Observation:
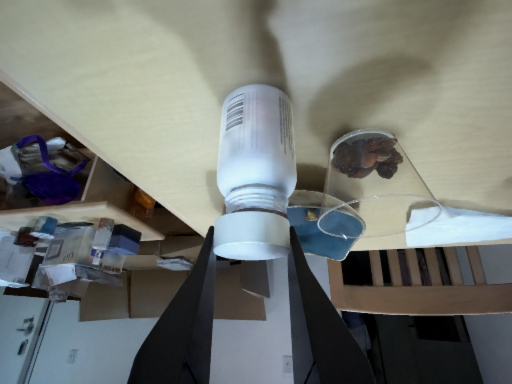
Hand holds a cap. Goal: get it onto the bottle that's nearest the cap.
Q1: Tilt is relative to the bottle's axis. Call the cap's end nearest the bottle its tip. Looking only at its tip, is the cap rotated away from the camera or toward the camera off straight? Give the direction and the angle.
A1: Toward the camera, 2°
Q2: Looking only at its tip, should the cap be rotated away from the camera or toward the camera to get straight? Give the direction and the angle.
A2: Away from the camera, 2°
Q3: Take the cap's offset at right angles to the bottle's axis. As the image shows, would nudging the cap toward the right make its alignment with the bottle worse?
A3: No
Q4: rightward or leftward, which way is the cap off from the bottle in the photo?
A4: leftward
